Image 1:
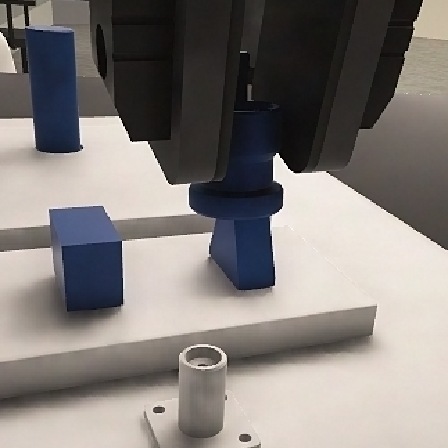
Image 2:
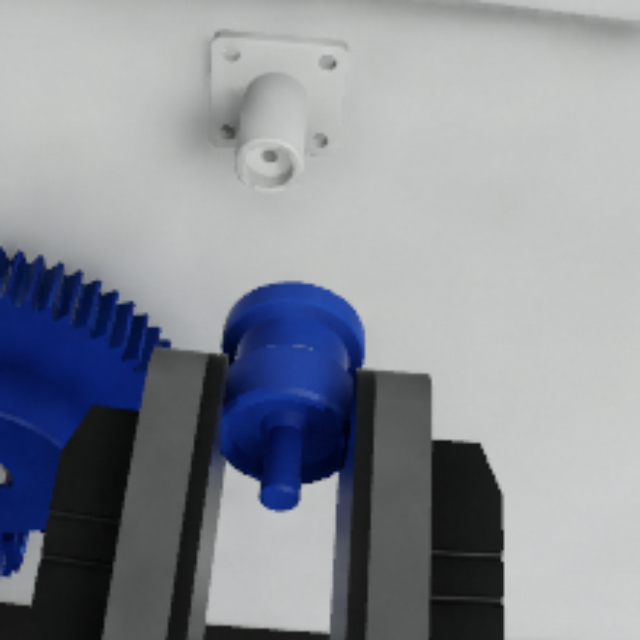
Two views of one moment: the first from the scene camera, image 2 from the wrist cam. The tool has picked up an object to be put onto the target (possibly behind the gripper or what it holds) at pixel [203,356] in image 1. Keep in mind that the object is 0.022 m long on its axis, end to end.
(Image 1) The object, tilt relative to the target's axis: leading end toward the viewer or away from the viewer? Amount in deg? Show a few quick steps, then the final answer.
Leading end at (236, 206)
10 mm back along its center line: (236, 141)
If it were straight, that would be at (239, 142)
The difference has a component of 1.2 px away from the viewer
At about 1.76 px/mm, that's 1.2 / 1.76 = 0.7 mm
Its rear end leans asin(0.7 / 10) = 4° that way, so its leading end points toward the viewer
Answer: 4° toward
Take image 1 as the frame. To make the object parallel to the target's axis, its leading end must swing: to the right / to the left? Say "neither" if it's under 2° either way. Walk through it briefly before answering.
Leading end at (236, 206)
10 mm back along its center line: (236, 141)
If it were straight, that would be at (239, 142)
The difference has a component of 3.4 px to the left
At about 6.79 px/mm, that's 3.4 / 6.79 = 0.5 mm
Its rear end leans asin(0.5 / 10) = 3° that way, so its leading end points to the right
Answer: left
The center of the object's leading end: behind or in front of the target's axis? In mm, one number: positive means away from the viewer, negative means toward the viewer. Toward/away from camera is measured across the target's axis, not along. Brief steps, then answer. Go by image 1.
Image 1: leading end at (236, 206), target at (203, 356)
Image 2: leading end at (294, 333), target at (268, 167)
Let g be the gap along the axis, d the offset away from image 1's camera, and s the offset to the right in image 1
s ≈ 4.2 mm
In image 1 it looks 23.2 mm out along the axis: 0.83 g + 0.55 d - 0.01 s = 23.2
In image 2 it looks 16.6 mm out along the axis: 0.61 g - 0.75 d + 0.26 s = 16.6
Solving: g = 27.1 mm, d = 1.4 mm
Answer: 1.4
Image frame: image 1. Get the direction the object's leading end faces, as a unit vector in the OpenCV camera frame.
[-0.02, 0.91, 0.41]
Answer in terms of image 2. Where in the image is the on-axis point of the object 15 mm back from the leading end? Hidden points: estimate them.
(284, 439)
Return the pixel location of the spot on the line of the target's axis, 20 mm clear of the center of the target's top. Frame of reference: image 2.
(256, 282)
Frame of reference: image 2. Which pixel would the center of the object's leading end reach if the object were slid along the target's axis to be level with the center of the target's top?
(305, 171)
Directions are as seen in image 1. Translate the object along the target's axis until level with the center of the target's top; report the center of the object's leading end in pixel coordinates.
(227, 352)
